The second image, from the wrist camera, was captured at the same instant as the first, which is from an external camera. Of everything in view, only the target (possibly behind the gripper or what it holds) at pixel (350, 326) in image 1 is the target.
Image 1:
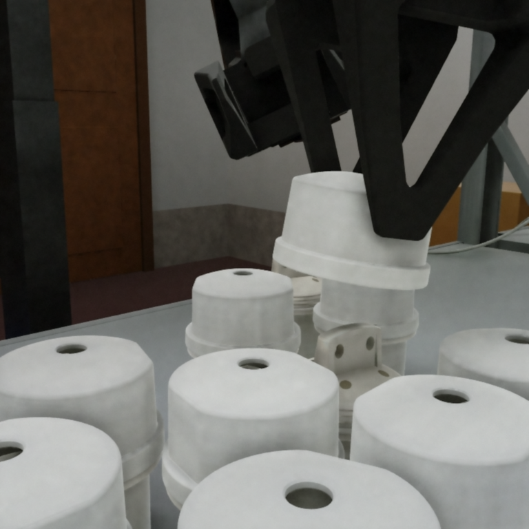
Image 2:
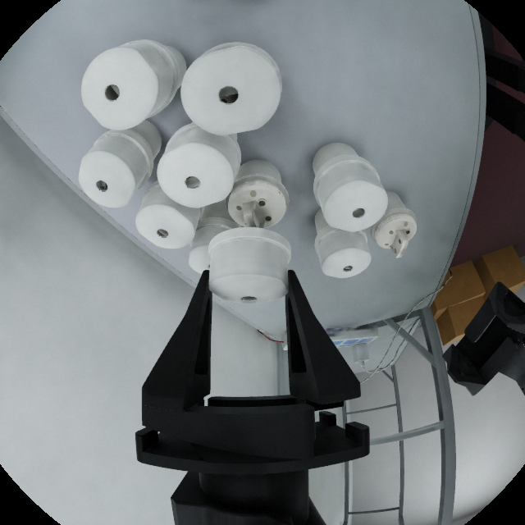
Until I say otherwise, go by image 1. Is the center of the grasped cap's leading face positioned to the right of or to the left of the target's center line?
left

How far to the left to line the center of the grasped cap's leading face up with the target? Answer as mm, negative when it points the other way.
-1.4

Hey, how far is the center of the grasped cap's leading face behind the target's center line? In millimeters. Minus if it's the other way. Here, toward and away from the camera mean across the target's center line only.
-2.7

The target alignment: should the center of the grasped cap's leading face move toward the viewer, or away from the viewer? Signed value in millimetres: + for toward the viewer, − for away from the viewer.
-2.7

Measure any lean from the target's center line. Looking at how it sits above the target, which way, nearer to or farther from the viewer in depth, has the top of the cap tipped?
Away from the viewer

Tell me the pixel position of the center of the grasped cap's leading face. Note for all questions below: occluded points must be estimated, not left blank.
(348, 269)

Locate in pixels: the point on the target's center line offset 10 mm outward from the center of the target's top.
(351, 298)

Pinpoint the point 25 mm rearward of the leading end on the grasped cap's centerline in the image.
(362, 193)

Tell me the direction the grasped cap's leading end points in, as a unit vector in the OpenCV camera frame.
[-0.15, 0.97, 0.18]

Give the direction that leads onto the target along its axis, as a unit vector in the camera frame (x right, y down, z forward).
[-0.01, 0.98, 0.22]

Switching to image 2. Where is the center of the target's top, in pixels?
(253, 229)

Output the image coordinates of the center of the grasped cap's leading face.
(249, 250)

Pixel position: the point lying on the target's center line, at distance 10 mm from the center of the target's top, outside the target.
(253, 240)

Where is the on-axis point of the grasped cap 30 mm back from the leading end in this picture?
(248, 296)

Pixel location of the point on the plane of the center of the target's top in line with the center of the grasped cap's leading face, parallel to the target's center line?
(250, 227)

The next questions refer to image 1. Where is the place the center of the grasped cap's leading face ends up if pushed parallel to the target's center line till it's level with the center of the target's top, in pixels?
(346, 328)
